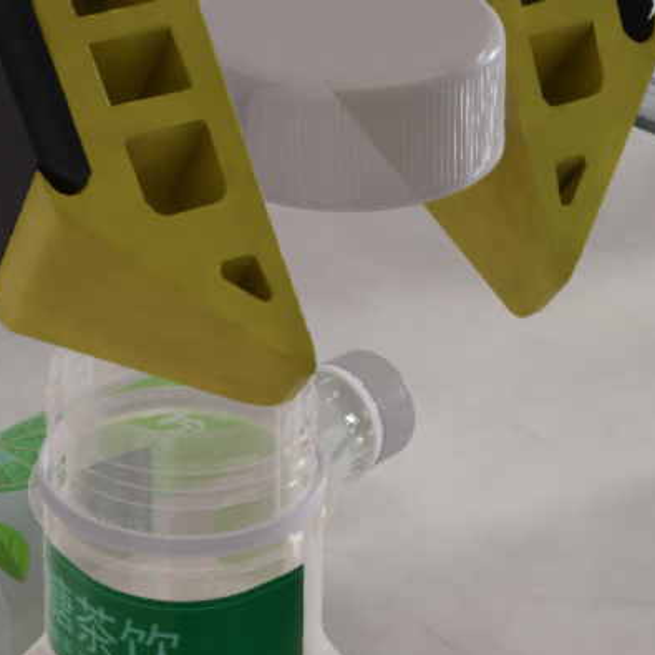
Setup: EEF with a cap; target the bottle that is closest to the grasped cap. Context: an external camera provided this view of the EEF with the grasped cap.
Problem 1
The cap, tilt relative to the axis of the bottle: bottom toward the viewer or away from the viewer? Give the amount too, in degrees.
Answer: away, 2°

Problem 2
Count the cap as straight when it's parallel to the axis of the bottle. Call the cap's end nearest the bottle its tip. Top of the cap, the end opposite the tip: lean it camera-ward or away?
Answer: Away

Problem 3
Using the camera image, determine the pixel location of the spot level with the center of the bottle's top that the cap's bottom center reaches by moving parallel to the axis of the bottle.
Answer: x=336, y=374

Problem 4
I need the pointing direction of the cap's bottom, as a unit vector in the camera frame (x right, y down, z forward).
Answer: [-0.05, 0.77, 0.63]

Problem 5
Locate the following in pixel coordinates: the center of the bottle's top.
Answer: x=183, y=368

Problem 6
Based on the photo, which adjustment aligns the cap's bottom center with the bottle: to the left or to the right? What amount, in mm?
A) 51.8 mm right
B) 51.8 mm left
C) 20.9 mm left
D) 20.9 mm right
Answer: C

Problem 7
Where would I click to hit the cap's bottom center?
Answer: x=346, y=139

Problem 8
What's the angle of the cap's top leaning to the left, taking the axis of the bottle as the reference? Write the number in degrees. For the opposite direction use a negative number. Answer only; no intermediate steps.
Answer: +3

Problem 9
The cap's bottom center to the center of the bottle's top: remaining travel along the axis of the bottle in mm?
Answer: 34.4 mm
